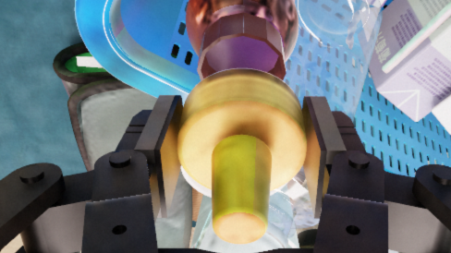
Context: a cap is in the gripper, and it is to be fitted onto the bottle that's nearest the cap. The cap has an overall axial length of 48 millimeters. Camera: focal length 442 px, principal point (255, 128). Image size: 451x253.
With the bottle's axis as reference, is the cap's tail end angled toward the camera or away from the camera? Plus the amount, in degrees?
Toward, 3 degrees
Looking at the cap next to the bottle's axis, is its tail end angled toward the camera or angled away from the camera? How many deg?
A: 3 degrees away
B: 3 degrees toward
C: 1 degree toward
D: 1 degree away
B
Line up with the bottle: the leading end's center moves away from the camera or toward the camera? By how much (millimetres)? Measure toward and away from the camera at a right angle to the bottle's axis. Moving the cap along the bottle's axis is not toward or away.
Away, 2 mm
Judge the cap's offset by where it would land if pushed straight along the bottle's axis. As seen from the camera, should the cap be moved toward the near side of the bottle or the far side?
far
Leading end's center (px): (242, 116)
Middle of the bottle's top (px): (241, 71)
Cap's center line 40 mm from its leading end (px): (240, 206)
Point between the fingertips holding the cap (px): (242, 129)
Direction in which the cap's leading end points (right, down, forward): [-0.01, -0.64, 0.77]
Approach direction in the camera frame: [-0.02, -0.68, 0.73]
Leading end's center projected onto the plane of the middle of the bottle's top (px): (243, 66)
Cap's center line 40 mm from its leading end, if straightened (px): (242, 211)
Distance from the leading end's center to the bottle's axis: 3 mm
